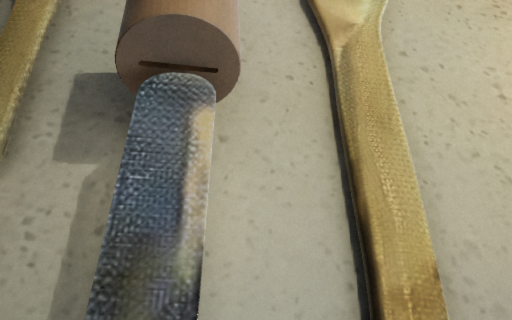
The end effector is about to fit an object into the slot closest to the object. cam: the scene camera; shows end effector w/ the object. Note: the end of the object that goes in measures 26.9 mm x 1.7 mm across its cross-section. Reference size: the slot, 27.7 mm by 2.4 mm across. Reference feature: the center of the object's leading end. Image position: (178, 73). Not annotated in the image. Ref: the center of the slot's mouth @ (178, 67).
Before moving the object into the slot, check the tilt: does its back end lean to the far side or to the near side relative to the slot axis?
far side
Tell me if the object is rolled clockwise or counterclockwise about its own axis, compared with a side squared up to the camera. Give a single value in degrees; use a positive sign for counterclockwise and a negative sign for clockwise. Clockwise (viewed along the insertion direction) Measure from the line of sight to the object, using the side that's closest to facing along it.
7.9
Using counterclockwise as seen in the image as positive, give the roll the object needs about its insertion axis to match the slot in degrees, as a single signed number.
-6.1
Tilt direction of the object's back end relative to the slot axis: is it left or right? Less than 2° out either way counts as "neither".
neither
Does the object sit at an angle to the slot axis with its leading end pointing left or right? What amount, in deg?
1.2° right
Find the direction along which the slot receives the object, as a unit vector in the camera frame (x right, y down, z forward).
[-0.04, -0.76, 0.65]
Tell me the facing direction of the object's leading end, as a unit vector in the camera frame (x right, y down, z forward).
[-0.01, -0.78, 0.62]
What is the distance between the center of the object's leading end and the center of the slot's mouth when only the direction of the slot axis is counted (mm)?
3
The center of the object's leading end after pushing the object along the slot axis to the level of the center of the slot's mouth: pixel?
(179, 67)
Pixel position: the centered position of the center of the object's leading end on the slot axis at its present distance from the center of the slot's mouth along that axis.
(178, 73)
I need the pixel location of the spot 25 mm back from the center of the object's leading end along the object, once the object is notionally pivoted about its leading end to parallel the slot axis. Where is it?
(174, 124)
